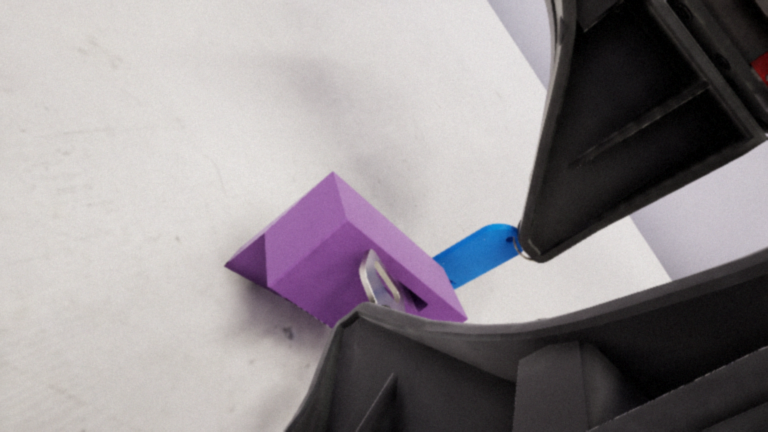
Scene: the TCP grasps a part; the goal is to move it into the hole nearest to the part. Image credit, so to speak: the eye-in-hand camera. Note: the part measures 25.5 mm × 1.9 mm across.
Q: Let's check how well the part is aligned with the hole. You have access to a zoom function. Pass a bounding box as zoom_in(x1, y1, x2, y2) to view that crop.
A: zoom_in(290, 170, 470, 350)
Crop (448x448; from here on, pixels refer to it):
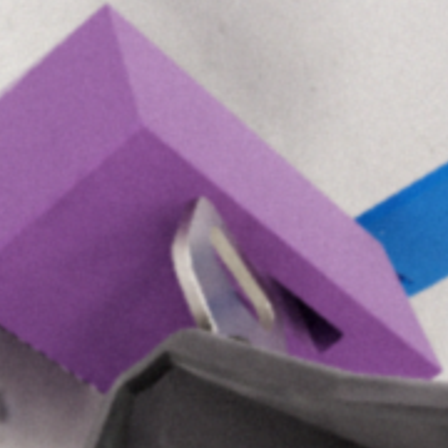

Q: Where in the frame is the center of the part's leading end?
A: (236, 251)

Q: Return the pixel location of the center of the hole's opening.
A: (265, 292)

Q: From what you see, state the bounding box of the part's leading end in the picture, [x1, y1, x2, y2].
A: [188, 188, 282, 311]

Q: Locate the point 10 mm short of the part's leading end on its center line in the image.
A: (235, 307)

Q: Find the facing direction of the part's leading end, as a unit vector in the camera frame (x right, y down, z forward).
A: [0.02, -0.56, 0.83]

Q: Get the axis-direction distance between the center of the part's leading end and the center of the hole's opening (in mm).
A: 1.3 mm

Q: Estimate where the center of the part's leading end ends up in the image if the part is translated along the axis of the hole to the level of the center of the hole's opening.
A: (234, 245)

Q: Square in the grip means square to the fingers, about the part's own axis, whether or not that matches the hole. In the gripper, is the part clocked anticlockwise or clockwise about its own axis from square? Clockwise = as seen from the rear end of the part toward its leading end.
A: clockwise

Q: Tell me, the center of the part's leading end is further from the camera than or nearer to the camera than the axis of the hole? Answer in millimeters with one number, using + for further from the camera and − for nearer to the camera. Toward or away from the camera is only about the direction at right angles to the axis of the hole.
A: -9.0

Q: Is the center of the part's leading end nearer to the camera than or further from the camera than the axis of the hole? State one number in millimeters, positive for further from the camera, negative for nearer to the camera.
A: -9.0

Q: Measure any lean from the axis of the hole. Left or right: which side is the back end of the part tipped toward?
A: Left

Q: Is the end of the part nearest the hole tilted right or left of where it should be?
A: right

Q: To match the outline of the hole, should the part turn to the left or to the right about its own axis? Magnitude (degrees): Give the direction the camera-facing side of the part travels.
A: left, 12 degrees
